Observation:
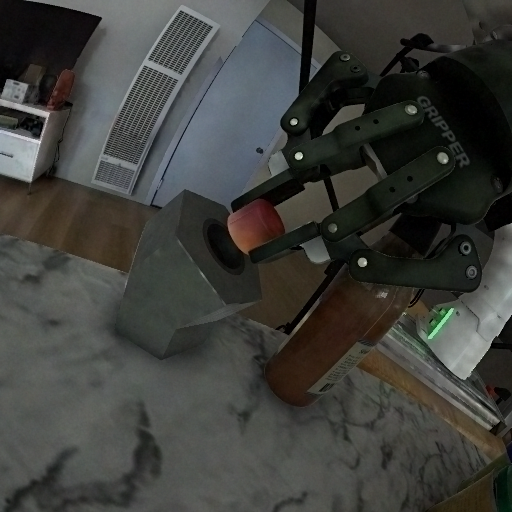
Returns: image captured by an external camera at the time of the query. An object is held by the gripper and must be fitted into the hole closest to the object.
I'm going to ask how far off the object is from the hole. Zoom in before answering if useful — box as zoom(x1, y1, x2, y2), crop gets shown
zoom(170, 200, 300, 330)
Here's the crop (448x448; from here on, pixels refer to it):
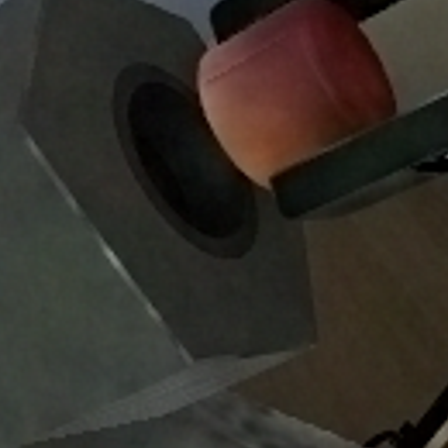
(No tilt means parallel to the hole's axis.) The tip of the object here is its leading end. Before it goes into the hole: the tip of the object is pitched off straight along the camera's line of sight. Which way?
Away from the lens
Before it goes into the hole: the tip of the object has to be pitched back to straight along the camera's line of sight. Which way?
Toward the lens
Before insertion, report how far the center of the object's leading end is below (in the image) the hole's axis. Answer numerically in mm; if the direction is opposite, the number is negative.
0
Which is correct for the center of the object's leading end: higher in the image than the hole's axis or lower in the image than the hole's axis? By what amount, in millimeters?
0 mm
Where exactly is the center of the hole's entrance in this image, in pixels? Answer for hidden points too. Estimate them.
[189, 158]
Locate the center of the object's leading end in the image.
[251, 119]
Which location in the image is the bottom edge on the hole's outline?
[236, 234]
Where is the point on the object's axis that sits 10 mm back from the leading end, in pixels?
[302, 89]
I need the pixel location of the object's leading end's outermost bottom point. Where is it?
[291, 189]
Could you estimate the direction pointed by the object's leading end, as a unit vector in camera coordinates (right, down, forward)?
[-0.80, 0.40, 0.45]
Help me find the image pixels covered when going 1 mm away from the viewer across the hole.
2.8
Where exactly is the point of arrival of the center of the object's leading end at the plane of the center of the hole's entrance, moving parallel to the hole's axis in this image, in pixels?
[190, 156]
